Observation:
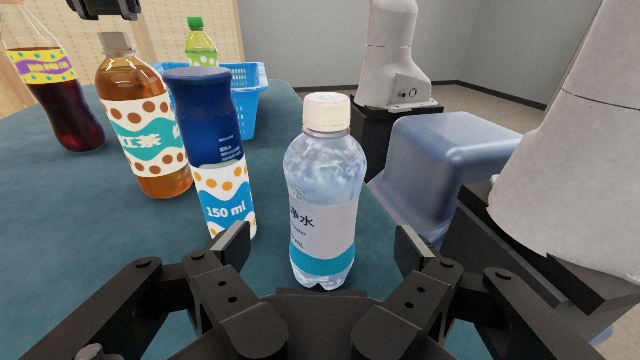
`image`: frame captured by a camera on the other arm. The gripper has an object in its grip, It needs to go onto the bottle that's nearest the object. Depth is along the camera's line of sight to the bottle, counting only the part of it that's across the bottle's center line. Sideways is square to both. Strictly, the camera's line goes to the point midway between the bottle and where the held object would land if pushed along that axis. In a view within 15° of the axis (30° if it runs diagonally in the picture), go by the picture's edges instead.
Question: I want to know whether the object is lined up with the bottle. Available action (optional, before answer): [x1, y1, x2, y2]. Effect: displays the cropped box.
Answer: [50, 0, 150, 100]
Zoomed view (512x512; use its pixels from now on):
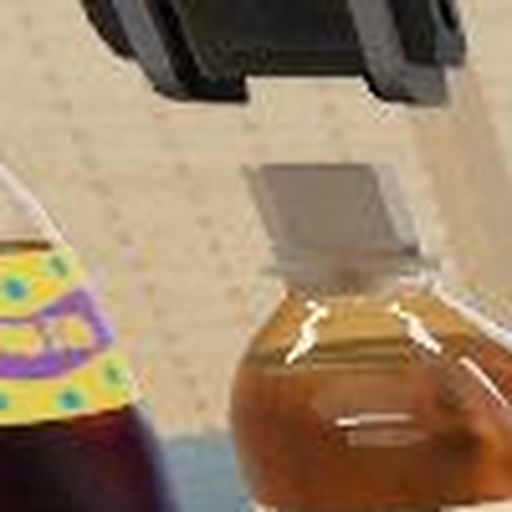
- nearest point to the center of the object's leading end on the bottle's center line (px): (284, 75)
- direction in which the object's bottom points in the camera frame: [-0.01, 0.82, 0.57]
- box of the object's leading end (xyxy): [203, 74, 393, 78]

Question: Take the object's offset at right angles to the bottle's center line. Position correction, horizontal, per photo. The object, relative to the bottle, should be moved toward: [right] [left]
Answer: Left

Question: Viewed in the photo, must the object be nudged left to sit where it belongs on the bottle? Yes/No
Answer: Yes
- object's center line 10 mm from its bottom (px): (275, 12)
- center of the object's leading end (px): (300, 76)
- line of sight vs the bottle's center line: 87.6°
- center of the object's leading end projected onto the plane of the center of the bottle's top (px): (333, 164)
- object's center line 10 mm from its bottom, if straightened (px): (277, 12)

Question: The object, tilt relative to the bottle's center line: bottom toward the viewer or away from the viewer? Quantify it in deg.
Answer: 1.3° away
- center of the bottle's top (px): (317, 164)
